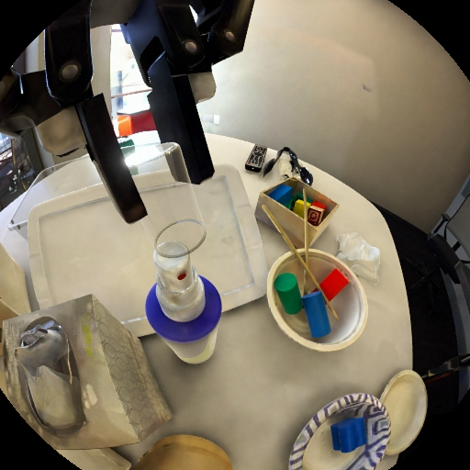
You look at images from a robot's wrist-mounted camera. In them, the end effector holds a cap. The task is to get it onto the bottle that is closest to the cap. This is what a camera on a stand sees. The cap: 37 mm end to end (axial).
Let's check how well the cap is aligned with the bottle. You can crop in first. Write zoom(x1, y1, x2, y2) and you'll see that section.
zoom(110, 130, 270, 290)
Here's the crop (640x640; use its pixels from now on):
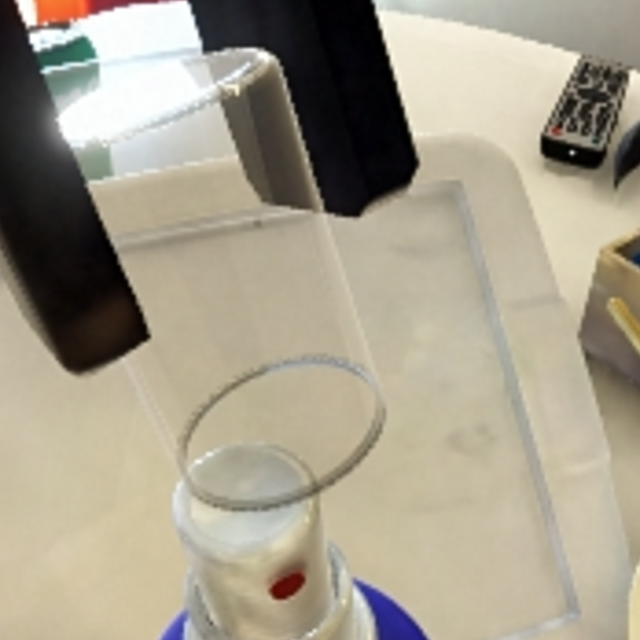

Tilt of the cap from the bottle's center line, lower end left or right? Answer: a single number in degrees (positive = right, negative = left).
13

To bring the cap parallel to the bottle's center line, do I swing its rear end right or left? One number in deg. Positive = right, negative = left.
13

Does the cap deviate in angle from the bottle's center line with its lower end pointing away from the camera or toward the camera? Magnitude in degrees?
toward, 9 degrees

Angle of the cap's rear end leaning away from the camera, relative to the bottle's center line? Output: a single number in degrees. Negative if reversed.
9

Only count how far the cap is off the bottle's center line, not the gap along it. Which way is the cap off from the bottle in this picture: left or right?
right

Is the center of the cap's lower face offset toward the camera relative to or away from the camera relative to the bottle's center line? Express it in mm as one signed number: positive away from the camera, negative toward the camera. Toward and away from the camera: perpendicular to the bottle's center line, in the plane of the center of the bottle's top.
4

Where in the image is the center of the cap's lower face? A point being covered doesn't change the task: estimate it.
(279,428)

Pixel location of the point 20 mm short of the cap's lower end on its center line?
(213,265)

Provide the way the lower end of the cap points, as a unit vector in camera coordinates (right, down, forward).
[0.13, 0.74, 0.66]

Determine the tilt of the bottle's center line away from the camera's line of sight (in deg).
39 degrees

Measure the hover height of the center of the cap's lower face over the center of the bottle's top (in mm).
5 mm

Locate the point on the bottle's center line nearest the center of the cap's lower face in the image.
(239,463)

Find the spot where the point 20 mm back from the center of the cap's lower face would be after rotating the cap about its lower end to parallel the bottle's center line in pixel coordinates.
(265,270)

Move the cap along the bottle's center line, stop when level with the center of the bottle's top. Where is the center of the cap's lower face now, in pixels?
(282,460)
